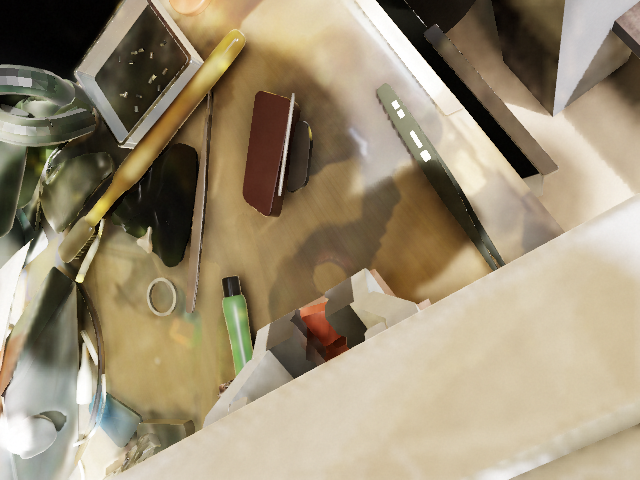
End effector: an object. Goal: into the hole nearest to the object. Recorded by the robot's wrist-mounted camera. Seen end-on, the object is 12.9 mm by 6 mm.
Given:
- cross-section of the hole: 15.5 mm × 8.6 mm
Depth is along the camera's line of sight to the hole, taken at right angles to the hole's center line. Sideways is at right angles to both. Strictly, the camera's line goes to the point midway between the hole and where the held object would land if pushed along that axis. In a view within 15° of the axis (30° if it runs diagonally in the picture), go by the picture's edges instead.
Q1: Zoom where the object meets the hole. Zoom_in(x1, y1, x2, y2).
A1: zoom_in(290, 290, 390, 390)
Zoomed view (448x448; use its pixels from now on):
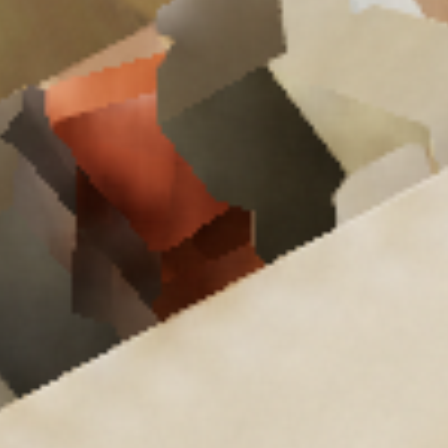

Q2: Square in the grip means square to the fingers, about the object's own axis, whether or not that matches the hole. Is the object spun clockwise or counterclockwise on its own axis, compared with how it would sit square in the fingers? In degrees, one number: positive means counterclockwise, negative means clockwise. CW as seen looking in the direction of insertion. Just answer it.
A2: 5

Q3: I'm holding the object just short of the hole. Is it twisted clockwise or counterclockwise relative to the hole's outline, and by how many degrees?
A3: Counterclockwise, 15 degrees.

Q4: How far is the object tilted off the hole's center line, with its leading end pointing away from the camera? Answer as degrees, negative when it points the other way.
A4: 2

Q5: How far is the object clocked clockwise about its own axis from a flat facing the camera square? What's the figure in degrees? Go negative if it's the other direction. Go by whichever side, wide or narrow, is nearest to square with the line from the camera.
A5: 16

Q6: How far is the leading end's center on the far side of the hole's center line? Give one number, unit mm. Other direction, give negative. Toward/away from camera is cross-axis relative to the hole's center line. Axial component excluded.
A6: -3

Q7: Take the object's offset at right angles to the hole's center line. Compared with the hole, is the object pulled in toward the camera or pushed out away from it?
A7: Pulled in
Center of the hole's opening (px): [222, 218]
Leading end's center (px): [220, 198]
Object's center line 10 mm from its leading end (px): [136, 106]
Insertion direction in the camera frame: [0.59, 0.74, 0.32]
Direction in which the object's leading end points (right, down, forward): [0.60, 0.72, 0.35]

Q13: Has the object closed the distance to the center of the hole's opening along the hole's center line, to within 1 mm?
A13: No
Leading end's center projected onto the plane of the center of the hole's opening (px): [245, 227]
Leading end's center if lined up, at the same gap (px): [197, 189]
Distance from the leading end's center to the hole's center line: 3 mm
